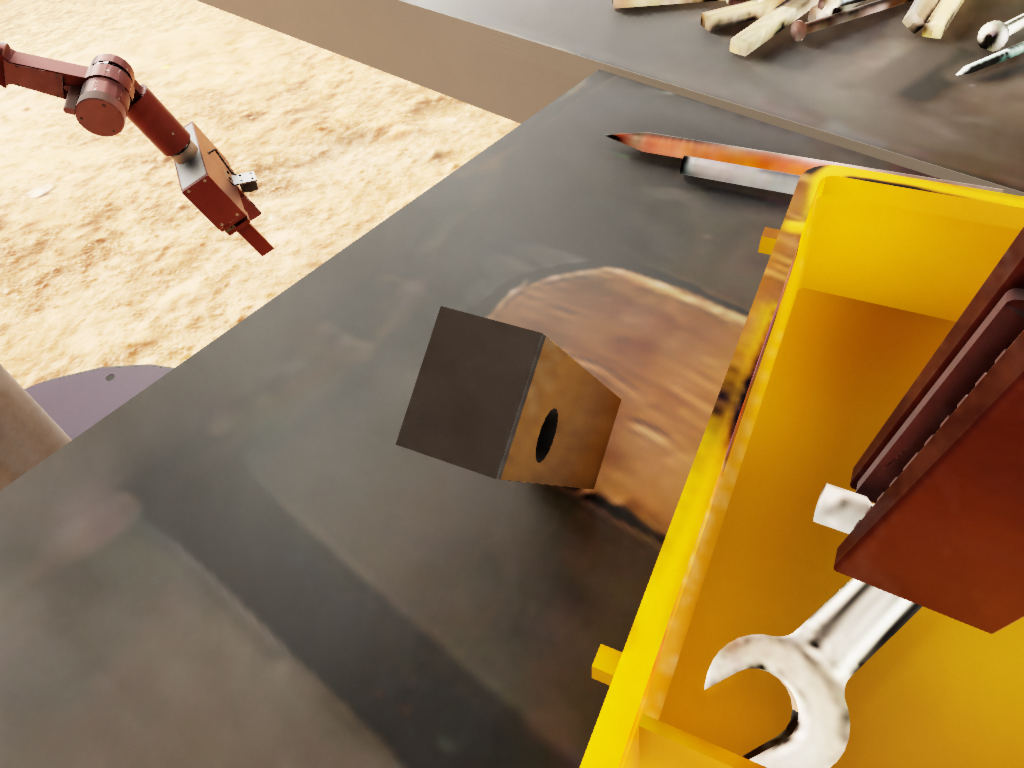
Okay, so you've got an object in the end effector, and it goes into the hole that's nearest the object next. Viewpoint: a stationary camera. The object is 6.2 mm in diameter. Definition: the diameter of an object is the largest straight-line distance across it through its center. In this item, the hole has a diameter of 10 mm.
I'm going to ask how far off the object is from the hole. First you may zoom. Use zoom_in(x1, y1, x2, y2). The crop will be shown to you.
zoom_in(450, 150, 970, 670)
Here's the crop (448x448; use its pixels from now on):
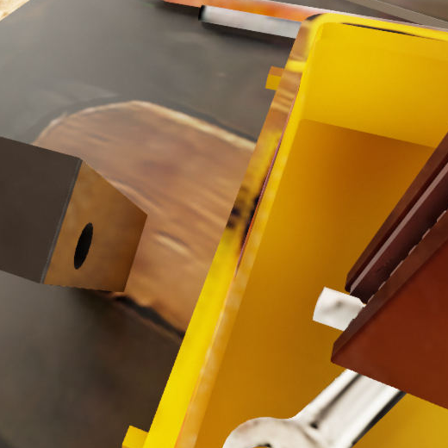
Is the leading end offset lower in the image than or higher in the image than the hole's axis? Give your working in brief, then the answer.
Leading end at (317, 303), hole at (83, 246)
Gap along the axis ≈ 45.0 mm
Pushed straight in, it lands at (82, 231)
Its miss has a component of 14.0 px toward the top of the picture
Scale that way ≈ 4.94 px/mm
Offset = 14.0 / 4.94 = 2.8 mm
Answer: higher
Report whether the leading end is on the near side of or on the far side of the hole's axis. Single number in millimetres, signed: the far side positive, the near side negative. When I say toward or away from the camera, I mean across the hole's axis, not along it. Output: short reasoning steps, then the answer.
Leading end at (317, 303), hole at (83, 246)
Gap along the axis ≈ 45.0 mm
Pushed straight in, it lands at (82, 231)
Its miss has a component of 5.4 px to the near side
Scale that way ≈ 1.34 px/mm
Offset = 5.4 / 1.34 = 4.0 mm
Answer: -4.0
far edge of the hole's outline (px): (89, 247)
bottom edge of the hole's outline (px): (76, 269)
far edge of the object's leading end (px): (314, 302)
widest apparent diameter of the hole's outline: 49 px
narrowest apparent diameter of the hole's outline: 13 px
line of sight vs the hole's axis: 74 deg
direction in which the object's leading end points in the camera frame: [-0.91, -0.31, 0.28]
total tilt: 3 deg
